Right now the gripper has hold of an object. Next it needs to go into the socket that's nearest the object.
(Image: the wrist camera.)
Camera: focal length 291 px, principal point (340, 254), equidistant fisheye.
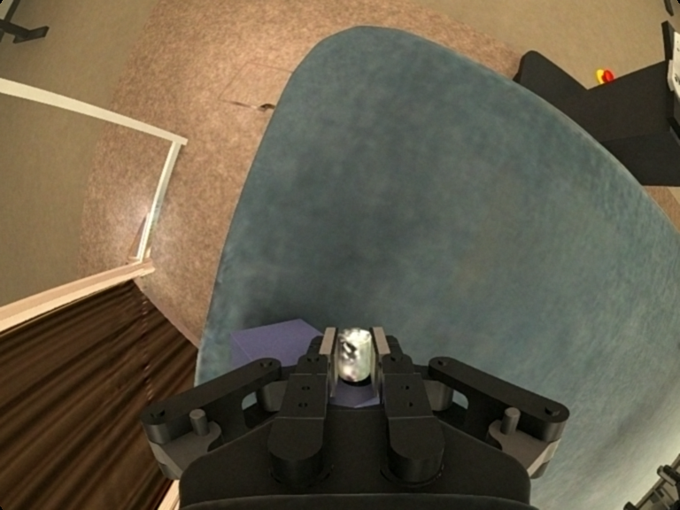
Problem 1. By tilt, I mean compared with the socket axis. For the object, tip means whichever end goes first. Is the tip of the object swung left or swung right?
It's swung right.
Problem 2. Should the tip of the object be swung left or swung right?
It should be swung left.
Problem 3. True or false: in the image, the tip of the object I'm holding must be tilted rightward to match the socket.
False
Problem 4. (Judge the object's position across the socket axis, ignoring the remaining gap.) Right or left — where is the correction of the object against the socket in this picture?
Right
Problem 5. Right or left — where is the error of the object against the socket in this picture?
Left
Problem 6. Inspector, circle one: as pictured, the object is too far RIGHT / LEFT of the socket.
Left
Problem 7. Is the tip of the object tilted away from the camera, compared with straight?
Yes
